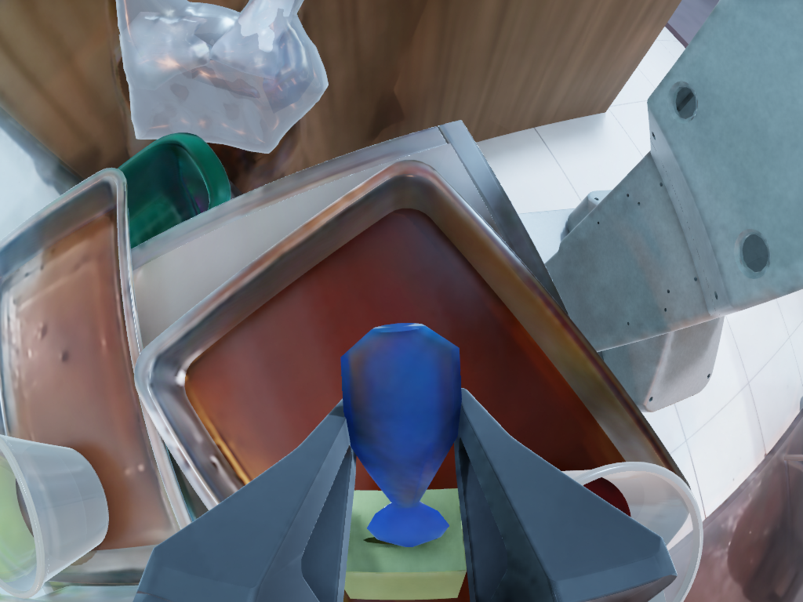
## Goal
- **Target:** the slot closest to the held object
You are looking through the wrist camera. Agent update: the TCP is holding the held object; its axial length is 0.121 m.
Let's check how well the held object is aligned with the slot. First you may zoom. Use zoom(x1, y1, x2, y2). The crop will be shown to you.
zoom(280, 352, 530, 602)
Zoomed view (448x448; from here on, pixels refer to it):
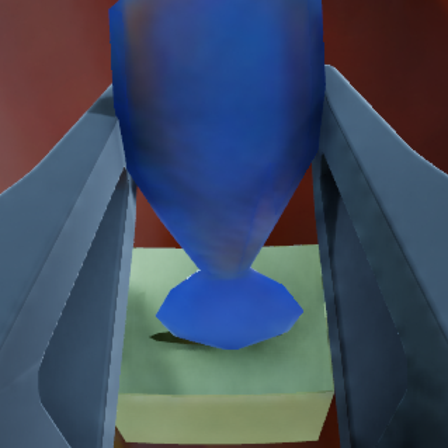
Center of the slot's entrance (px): (218,335)
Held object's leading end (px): (231,344)
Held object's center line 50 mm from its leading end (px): (227,256)
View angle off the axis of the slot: 23°
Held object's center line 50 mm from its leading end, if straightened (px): (225,249)
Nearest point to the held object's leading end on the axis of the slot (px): (218,334)
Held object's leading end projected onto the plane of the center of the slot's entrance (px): (231,345)
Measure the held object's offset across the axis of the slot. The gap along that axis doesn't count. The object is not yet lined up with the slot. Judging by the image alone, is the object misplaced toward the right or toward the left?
Toward the right
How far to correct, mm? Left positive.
3 mm
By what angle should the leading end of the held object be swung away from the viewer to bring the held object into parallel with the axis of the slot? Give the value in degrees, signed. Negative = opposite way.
-2
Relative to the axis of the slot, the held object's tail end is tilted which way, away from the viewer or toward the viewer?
Toward
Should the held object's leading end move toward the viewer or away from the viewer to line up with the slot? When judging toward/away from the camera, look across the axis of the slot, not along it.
Away
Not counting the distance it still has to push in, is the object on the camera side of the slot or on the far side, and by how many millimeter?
On the camera side, 3 mm.
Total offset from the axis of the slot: 4 mm
